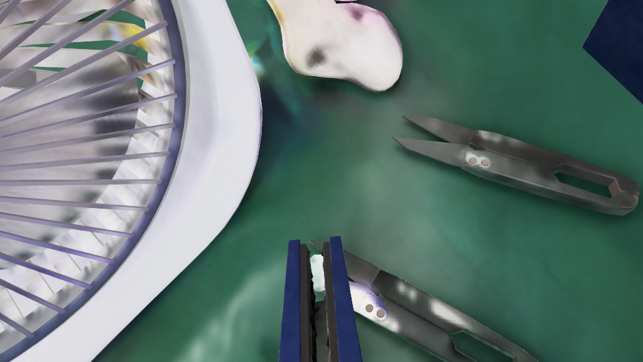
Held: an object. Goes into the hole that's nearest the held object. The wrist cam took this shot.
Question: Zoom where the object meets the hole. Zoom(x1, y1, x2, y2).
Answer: zoom(260, 240, 360, 340)
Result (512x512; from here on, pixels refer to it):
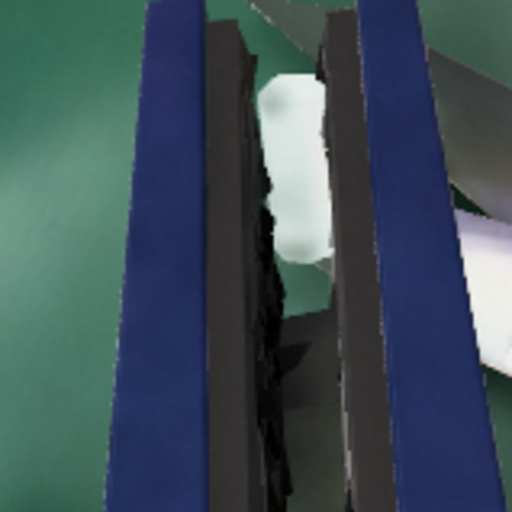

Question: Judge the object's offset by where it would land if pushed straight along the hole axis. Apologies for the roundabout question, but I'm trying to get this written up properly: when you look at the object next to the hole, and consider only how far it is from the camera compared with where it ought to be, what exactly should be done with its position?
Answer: Move it closer to the camera

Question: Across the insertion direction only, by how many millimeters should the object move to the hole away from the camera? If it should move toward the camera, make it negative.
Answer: -2 mm

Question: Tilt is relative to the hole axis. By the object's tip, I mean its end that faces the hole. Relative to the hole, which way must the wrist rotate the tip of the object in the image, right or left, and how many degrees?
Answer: Right, 7 degrees

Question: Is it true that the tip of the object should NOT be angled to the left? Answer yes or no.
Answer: yes

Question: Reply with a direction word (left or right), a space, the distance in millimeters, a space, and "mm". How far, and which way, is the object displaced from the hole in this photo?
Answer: right 5 mm

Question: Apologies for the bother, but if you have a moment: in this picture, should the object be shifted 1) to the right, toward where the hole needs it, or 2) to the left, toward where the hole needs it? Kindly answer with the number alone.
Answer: 2

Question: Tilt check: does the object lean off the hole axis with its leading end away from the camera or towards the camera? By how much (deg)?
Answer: 13° towards

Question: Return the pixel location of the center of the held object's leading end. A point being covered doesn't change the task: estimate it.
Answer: [313, 256]

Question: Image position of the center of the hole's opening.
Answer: [270, 367]

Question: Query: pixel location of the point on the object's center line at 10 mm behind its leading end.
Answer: [299, 121]

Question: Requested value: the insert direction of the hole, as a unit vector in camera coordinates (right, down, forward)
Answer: [0.18, 0.85, 0.49]

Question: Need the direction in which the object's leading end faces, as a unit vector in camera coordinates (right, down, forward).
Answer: [0.09, 0.96, 0.27]

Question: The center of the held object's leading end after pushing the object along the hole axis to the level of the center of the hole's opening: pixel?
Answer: [331, 329]

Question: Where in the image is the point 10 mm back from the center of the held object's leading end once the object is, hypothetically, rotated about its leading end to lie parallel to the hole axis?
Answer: [285, 142]

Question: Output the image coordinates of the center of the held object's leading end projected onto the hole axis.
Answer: [251, 293]

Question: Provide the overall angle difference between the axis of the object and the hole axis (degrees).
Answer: 15
